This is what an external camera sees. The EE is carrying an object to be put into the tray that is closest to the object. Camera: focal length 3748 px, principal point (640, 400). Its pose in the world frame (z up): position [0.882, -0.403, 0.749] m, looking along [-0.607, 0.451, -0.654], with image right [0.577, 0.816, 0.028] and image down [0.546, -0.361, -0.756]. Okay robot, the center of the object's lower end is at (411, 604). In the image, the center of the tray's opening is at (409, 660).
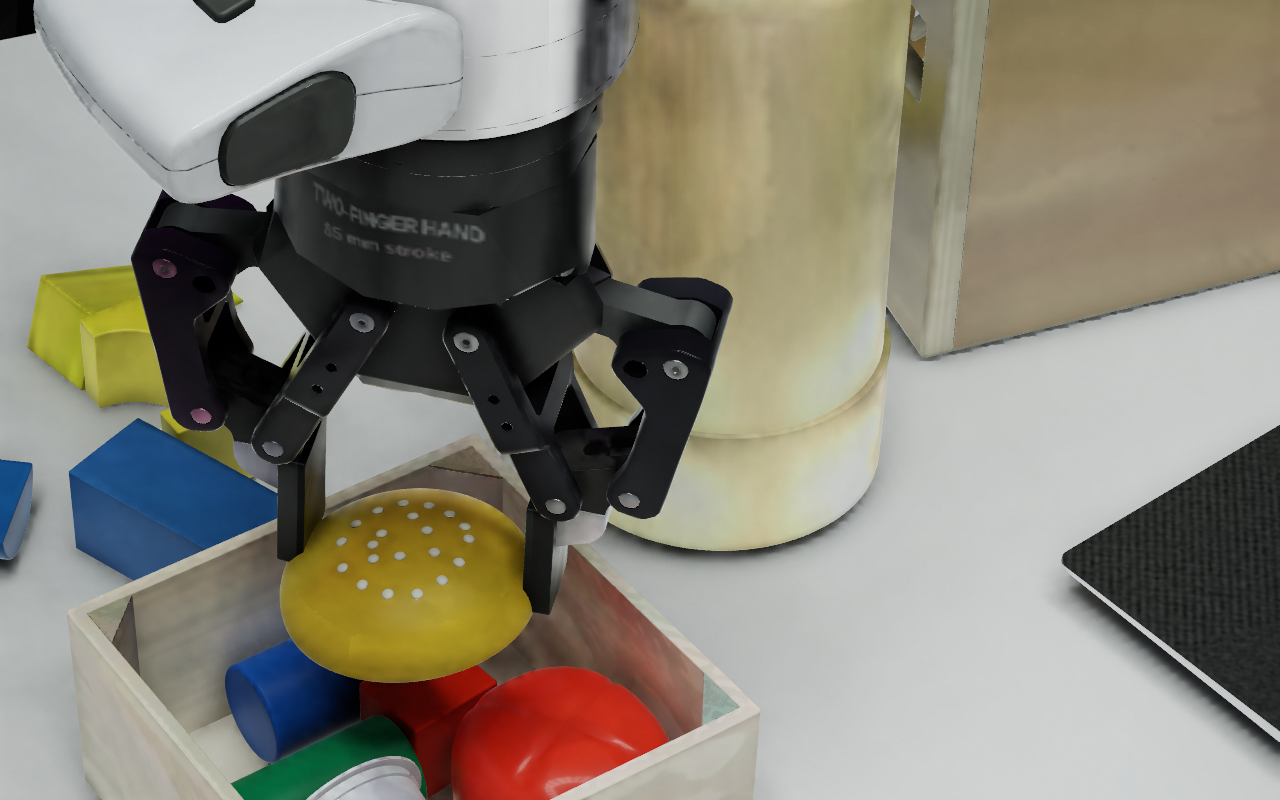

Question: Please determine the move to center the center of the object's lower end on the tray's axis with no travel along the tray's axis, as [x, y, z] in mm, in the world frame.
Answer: [-0.2, -0.8, 0.0]
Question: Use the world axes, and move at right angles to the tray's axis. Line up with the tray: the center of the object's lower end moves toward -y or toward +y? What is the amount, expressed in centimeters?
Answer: 0.1 cm -y
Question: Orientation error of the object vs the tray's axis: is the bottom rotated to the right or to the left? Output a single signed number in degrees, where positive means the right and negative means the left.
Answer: +5
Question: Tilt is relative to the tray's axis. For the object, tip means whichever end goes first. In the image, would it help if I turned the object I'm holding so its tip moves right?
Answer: No
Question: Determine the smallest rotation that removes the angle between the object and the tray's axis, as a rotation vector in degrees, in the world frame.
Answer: [-1, 8, 0]
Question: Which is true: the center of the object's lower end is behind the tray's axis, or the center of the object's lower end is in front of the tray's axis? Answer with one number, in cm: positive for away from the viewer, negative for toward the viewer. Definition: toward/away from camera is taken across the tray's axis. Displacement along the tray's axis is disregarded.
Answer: 0.0
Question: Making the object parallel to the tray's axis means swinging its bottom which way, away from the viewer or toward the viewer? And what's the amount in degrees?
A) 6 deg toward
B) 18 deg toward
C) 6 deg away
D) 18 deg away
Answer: C
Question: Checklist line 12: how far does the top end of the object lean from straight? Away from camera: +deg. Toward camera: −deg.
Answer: 6°
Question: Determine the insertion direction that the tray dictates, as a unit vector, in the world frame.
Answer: [0.00, 0.00, -1.00]
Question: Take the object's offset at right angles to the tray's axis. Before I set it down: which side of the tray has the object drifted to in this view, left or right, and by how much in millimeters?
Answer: Right, 1 millimeter
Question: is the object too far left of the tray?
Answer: no
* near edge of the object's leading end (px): (411, 684)
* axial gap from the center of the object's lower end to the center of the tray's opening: 2.0 cm
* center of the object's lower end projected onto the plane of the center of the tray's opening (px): (412, 659)
